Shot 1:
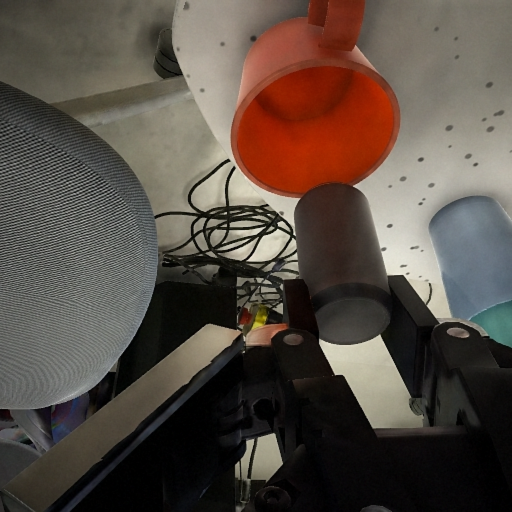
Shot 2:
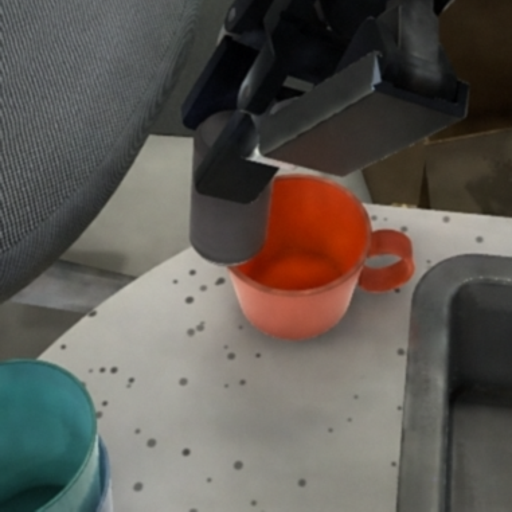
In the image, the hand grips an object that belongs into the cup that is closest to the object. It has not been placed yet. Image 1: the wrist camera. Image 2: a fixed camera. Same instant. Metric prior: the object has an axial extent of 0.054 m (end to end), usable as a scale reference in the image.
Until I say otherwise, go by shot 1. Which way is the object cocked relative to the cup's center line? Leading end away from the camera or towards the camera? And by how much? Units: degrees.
away, 7°

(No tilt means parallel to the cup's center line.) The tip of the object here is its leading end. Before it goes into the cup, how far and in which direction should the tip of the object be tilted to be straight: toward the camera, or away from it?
7° toward the camera

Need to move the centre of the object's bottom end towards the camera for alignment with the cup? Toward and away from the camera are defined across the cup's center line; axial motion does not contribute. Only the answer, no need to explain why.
yes

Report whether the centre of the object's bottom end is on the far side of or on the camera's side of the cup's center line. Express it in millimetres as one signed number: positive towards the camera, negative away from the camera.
-27

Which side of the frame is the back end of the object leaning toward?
Left

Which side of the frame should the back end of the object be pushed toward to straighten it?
Right
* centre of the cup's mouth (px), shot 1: (315, 138)
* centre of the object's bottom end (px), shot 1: (330, 207)
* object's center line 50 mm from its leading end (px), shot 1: (348, 312)
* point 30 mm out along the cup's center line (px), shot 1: (330, 200)
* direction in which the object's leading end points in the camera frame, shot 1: [-0.01, -0.71, 0.71]
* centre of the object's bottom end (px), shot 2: (227, 241)
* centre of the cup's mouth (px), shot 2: (295, 230)
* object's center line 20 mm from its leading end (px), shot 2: (230, 203)
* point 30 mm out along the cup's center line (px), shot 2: (296, 179)
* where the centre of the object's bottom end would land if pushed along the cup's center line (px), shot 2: (228, 254)
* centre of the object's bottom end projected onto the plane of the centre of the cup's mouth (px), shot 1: (327, 192)
